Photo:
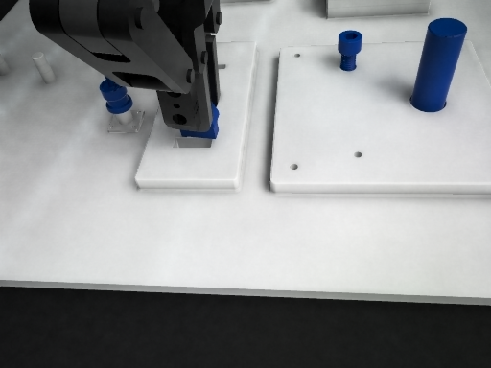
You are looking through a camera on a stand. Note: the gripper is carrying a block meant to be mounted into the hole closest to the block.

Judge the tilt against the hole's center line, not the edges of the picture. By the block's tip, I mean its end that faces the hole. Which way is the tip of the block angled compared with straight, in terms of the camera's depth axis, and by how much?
Away from the camera, 4°
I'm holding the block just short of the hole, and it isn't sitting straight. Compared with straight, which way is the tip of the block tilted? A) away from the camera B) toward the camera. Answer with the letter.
A
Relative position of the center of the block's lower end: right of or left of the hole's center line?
right
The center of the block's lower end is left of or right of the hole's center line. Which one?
right
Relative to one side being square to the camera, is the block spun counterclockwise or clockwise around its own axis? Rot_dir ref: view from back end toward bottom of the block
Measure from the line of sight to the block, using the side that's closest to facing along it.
clockwise
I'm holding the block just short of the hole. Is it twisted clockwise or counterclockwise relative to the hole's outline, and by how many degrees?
Clockwise, 7 degrees.
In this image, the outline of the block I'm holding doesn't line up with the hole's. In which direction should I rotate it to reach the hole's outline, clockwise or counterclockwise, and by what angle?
Counterclockwise, 7°.
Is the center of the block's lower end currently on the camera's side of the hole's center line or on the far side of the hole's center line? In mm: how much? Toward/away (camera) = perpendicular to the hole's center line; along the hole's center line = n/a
far side, 3.2 mm
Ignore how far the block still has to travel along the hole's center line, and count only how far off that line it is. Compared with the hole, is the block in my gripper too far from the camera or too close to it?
It's too far from the camera.
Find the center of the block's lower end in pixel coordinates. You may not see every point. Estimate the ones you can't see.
(200,132)
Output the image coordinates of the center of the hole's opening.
(192,142)
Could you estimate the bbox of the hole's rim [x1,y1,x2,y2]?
[172, 136, 212, 147]
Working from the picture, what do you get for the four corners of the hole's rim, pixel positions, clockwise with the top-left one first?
(175,137), (212,136), (210,147), (172,147)
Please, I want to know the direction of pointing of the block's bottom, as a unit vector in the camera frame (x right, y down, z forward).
[0.10, 0.60, 0.80]
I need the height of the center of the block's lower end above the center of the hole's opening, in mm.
2.0 mm
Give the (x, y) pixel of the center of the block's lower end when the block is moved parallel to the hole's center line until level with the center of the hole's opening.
(201,135)
